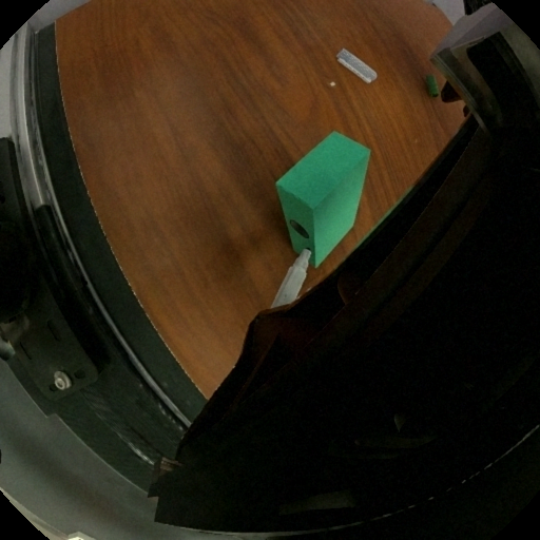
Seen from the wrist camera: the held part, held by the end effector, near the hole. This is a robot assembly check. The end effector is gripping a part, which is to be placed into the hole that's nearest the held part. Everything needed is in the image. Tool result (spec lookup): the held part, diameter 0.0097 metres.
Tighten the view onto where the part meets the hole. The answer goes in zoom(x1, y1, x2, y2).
zoom(230, 200, 360, 330)
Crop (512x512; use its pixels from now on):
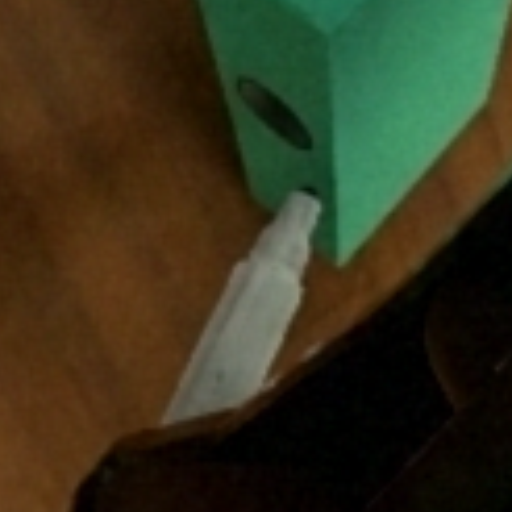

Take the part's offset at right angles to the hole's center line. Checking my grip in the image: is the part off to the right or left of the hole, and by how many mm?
Right, 11 mm

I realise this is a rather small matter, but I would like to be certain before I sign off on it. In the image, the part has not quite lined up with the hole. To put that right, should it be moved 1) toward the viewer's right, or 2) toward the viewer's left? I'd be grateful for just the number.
2

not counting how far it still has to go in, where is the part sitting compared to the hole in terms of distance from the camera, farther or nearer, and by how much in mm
farther, 6 mm

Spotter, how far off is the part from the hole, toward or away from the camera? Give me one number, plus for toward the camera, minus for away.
-6 mm

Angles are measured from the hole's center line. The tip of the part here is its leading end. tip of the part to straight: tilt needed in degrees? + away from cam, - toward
-12°

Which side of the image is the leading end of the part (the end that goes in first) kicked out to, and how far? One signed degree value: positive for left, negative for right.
16°

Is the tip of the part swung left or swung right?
It's swung left.
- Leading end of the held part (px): (311, 187)
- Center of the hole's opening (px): (274, 114)
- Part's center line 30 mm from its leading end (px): (224, 374)
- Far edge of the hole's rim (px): (266, 124)
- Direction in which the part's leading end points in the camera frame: [0.43, -0.85, 0.29]
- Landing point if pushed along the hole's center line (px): (322, 175)
